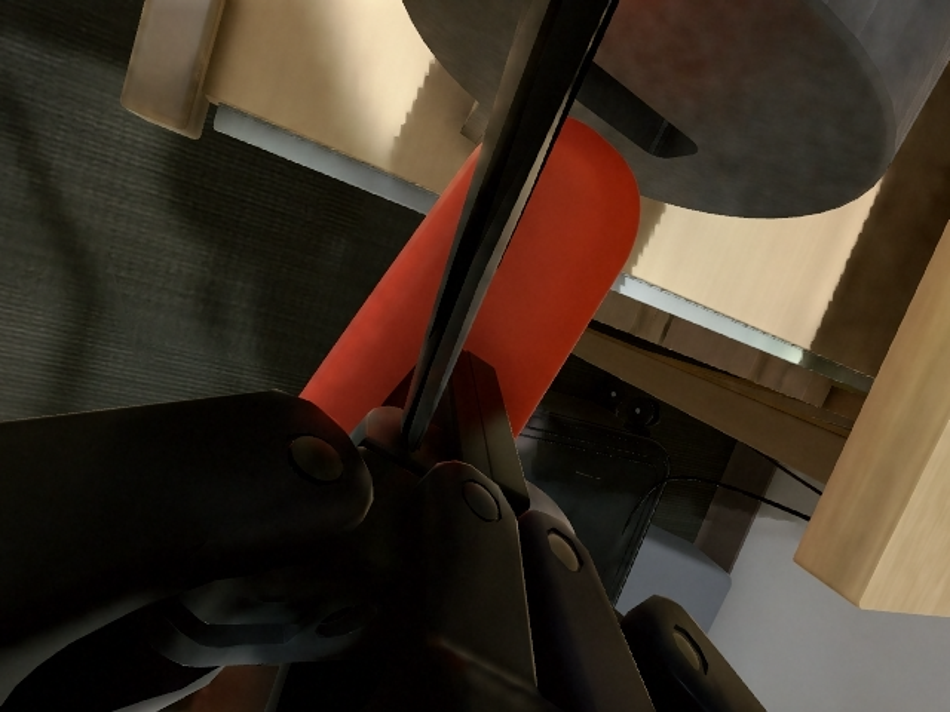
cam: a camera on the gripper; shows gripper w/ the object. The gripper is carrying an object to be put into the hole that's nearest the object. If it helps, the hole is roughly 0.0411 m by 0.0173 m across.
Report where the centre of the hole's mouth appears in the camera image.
(613, 104)
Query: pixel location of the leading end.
(593, 142)
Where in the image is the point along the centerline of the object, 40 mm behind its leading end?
(483, 308)
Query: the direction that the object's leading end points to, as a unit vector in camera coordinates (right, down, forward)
[0.55, -0.83, -0.07]
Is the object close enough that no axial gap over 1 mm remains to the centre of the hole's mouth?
No
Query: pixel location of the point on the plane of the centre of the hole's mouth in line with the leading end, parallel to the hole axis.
(618, 93)
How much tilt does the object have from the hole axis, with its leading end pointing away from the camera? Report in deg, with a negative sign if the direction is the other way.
1
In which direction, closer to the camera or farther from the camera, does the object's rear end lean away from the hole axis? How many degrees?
Closer, 1°
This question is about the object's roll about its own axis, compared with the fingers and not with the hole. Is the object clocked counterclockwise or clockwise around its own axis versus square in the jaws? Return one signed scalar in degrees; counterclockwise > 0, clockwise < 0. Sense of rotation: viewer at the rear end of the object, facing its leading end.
1
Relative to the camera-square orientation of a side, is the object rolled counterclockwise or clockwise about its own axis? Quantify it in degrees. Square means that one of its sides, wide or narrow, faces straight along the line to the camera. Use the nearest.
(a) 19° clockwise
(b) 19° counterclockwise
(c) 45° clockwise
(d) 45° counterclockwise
a
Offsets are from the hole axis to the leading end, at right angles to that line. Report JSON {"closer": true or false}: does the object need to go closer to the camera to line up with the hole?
{"closer": false}
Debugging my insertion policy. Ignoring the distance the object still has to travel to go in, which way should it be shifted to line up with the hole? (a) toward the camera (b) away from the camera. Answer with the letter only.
b
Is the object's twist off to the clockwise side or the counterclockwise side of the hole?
counterclockwise
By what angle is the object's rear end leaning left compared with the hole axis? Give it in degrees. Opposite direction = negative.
7
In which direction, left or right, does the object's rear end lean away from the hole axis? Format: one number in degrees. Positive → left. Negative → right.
7
